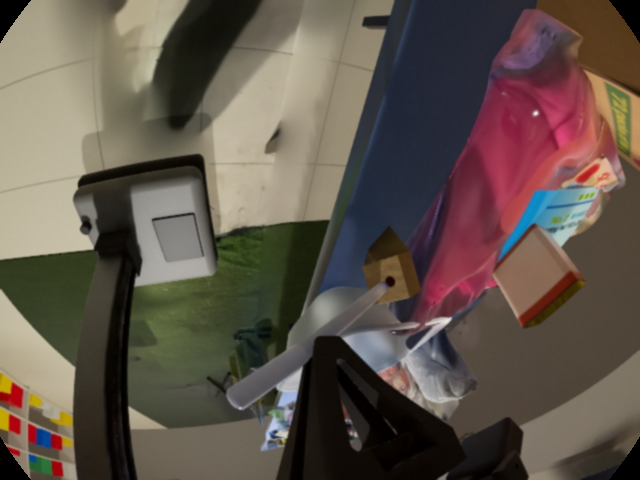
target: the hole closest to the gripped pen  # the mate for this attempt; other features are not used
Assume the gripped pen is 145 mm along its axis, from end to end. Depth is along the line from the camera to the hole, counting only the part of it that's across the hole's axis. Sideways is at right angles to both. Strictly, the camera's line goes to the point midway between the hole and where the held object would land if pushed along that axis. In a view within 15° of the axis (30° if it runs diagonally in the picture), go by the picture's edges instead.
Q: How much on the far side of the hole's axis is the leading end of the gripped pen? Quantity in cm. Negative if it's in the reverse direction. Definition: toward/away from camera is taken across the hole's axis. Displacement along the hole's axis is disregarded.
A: -0.51

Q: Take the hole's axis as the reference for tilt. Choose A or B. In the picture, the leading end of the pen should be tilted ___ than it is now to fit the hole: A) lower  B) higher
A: A

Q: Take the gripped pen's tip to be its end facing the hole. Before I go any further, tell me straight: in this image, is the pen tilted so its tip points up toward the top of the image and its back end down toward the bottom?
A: Yes

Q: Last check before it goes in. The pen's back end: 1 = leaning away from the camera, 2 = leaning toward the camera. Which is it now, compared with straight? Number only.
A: 2

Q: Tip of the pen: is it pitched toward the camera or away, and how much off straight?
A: Away, 5°
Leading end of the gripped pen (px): (384, 285)
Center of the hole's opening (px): (390, 281)
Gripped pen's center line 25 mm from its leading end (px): (371, 297)
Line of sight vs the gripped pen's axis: 30°
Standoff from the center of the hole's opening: 1.87 cm
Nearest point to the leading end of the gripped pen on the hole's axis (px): (378, 286)
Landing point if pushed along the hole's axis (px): (395, 280)
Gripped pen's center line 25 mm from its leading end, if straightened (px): (366, 292)
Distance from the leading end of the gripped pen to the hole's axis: 0.52 cm
